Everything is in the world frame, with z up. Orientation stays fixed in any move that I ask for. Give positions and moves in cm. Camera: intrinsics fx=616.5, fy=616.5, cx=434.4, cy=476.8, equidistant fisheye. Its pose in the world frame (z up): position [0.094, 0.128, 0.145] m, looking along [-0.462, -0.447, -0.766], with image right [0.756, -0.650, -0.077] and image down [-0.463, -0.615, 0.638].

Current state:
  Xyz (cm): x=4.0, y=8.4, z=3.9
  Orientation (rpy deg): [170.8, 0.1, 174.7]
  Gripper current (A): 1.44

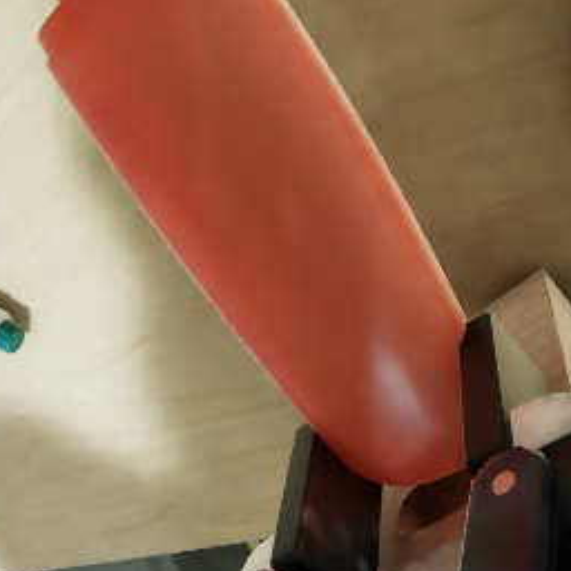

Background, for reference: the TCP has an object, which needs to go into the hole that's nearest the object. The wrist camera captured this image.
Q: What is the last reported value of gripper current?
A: 1.44 A

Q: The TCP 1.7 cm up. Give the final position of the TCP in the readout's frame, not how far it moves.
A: x=4.0, y=8.4, z=5.6
